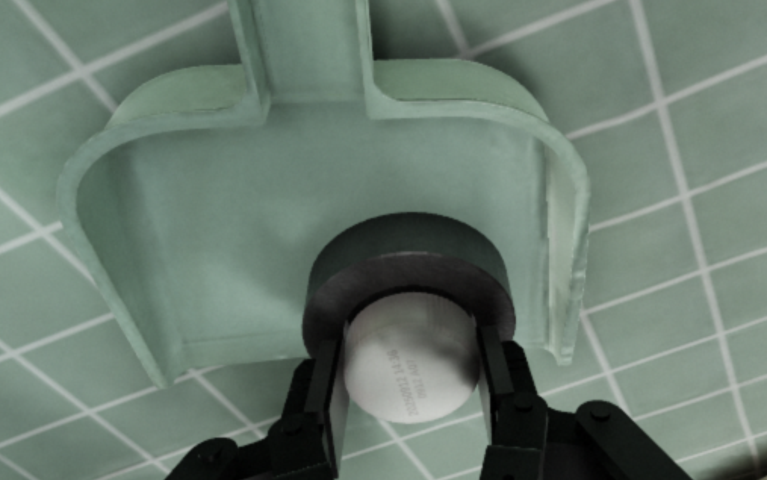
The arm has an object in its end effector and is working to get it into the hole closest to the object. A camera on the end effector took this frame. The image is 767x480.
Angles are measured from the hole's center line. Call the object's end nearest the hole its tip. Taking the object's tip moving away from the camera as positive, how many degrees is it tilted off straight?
4.7°
